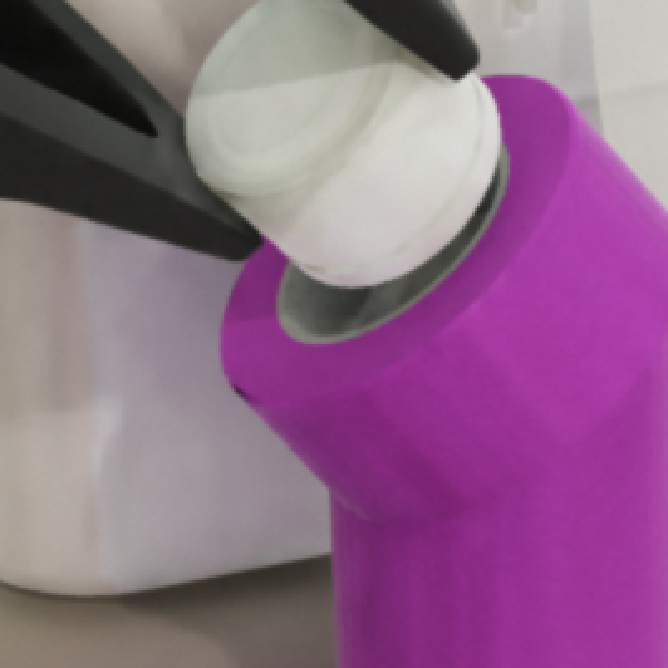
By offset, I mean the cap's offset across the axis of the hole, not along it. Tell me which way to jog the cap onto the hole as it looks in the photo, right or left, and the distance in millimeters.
Left, 4 millimeters
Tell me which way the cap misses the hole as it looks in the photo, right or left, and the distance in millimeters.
Right, 4 millimeters
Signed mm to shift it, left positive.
4 mm
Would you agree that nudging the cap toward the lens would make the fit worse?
Yes
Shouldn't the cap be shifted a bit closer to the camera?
No
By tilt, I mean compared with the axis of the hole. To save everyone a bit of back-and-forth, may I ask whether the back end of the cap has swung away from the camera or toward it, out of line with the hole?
Toward
